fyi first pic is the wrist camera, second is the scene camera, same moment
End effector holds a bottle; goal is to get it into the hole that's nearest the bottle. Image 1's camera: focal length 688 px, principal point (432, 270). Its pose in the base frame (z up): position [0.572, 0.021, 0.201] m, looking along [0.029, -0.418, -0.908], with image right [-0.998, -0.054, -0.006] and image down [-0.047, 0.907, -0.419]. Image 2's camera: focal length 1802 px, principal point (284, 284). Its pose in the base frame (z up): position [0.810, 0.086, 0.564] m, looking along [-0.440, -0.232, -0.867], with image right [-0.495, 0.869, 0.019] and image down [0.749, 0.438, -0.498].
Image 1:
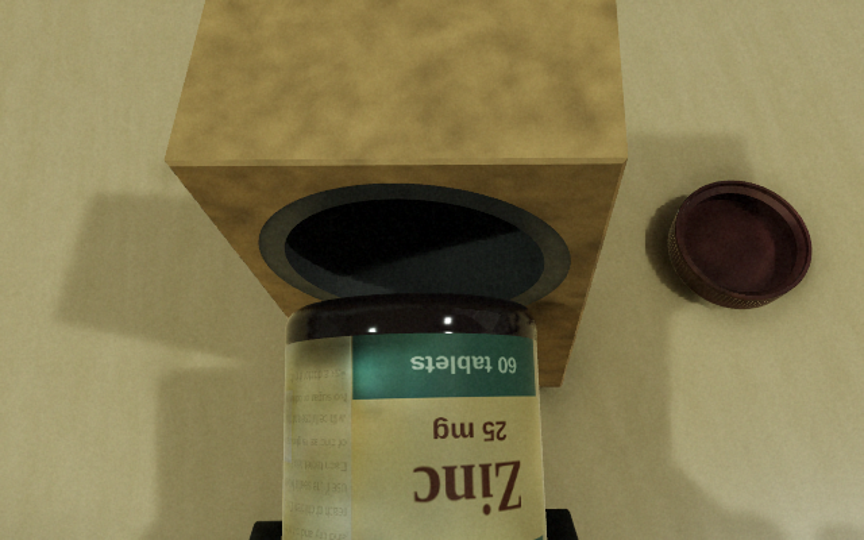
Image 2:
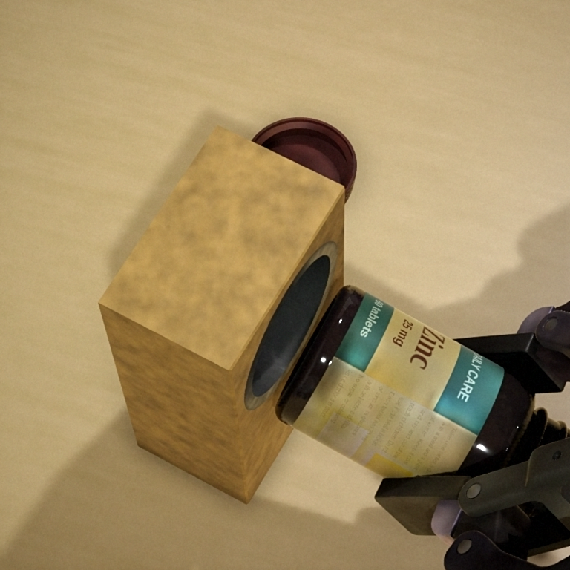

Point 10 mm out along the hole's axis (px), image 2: (320, 340)
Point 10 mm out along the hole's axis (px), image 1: (410, 315)
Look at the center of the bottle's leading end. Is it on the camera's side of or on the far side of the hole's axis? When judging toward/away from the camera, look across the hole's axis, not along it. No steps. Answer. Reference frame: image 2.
Far side
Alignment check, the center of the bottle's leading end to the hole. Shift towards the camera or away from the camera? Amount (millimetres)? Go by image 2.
Towards, 6.4 mm
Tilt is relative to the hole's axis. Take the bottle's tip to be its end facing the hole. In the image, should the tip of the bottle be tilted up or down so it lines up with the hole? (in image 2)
down
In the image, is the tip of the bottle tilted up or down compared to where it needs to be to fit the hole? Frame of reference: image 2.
up
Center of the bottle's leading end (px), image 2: (307, 347)
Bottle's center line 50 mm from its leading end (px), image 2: (451, 426)
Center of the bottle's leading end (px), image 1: (411, 309)
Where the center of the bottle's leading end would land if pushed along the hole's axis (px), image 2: (290, 338)
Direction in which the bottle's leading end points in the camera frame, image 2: [-0.87, -0.48, -0.01]
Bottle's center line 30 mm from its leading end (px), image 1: (413, 471)
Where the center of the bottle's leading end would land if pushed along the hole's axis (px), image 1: (413, 280)
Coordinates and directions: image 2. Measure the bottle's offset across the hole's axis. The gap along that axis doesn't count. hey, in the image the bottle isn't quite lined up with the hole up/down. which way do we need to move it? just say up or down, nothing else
up
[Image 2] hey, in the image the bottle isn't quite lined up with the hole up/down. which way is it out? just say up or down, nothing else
down
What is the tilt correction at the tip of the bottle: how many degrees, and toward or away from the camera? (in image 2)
14° away from the camera
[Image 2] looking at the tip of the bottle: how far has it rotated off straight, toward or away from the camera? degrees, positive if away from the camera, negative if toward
-14°
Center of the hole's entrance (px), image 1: (414, 265)
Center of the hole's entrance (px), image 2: (291, 326)
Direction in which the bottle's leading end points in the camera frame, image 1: [-0.02, -0.98, 0.20]
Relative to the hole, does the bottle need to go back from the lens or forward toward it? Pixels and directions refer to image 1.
Forward toward the lens, 7.3 mm.
